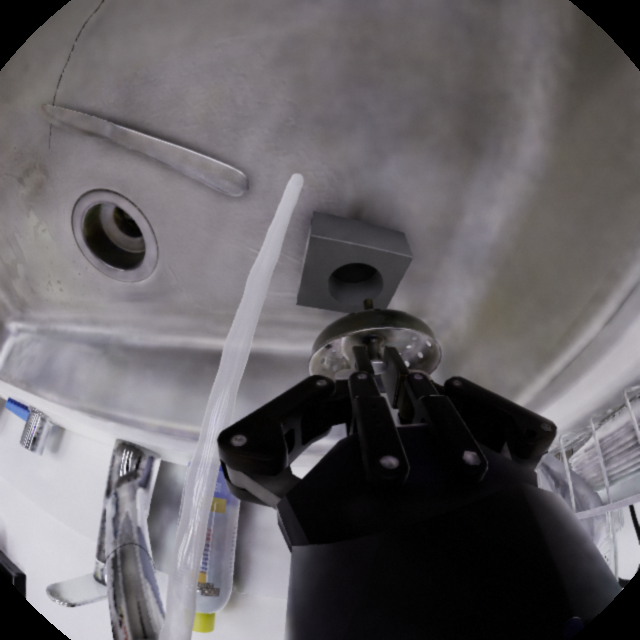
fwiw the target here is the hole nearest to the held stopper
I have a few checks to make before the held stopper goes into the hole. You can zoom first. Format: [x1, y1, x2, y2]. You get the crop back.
[300, 230, 460, 390]
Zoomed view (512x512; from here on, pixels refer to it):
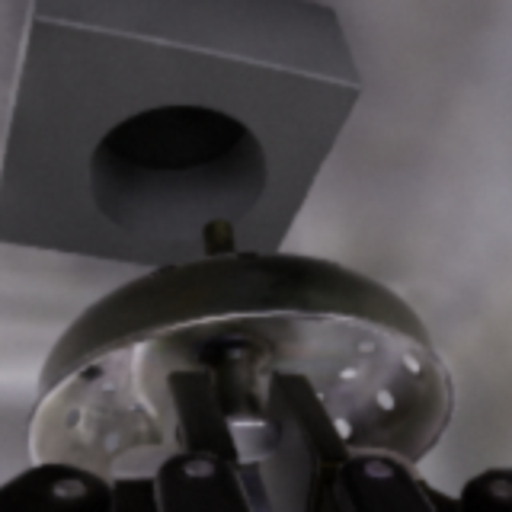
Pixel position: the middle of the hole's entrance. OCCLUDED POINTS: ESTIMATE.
(177, 177)
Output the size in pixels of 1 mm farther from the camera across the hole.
3.2
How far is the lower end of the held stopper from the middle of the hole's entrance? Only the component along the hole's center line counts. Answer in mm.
18.2 mm
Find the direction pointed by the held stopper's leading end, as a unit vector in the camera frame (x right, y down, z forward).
[0.01, -0.79, 0.61]
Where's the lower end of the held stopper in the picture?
(217, 226)
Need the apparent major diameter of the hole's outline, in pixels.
180 px
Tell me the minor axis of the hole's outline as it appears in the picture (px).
134 px
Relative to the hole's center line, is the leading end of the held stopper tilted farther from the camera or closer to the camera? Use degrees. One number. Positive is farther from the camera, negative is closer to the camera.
-4
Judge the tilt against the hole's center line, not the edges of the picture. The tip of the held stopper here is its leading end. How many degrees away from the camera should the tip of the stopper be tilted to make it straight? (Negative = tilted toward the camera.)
4°
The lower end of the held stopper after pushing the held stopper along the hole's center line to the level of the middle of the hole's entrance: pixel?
(210, 170)
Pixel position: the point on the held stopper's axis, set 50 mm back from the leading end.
(241, 433)
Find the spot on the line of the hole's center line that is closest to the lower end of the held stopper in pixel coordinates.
(182, 233)
